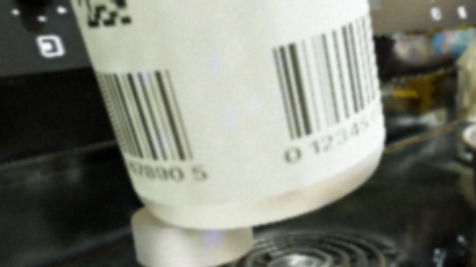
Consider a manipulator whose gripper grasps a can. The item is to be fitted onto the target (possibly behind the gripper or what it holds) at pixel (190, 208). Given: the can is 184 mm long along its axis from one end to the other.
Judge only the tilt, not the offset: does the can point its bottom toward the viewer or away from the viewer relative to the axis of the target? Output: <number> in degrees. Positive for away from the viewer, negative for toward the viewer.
7
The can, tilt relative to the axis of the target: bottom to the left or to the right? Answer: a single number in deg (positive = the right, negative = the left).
7
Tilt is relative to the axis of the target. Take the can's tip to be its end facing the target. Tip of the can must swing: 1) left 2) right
1
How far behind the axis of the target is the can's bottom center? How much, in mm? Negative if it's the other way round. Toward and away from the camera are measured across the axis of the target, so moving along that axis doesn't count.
-4.2
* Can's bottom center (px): (264, 176)
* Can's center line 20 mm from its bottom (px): (242, 84)
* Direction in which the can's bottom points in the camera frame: [0.19, 0.88, 0.45]
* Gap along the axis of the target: 6.4 mm
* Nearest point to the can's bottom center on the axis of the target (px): (186, 180)
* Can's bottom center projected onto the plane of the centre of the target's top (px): (267, 204)
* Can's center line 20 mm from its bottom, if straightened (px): (254, 80)
